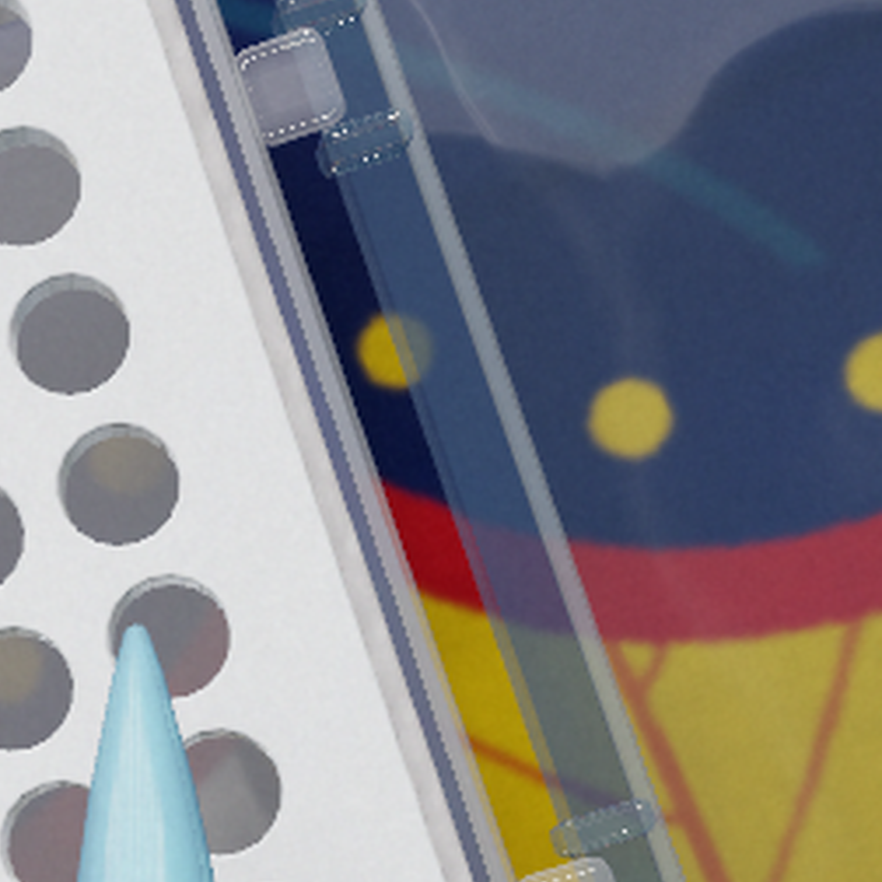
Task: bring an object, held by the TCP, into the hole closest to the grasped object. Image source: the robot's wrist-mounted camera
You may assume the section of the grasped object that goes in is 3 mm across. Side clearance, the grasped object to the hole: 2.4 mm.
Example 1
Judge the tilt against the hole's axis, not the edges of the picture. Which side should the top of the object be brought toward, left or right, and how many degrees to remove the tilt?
Left, 5°
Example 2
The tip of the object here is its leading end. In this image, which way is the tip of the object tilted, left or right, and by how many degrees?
Left, 5 degrees
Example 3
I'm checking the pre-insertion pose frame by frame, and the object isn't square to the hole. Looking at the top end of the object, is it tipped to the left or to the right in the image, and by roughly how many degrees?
To the right, about 5°
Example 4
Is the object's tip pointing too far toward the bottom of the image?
No
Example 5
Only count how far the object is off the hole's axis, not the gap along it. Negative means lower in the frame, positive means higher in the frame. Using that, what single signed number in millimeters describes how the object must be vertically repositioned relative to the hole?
+1 mm
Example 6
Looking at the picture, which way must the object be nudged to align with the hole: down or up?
Up
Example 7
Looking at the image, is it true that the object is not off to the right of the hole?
Yes
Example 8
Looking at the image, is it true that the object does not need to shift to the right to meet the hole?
No
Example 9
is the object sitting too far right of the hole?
no
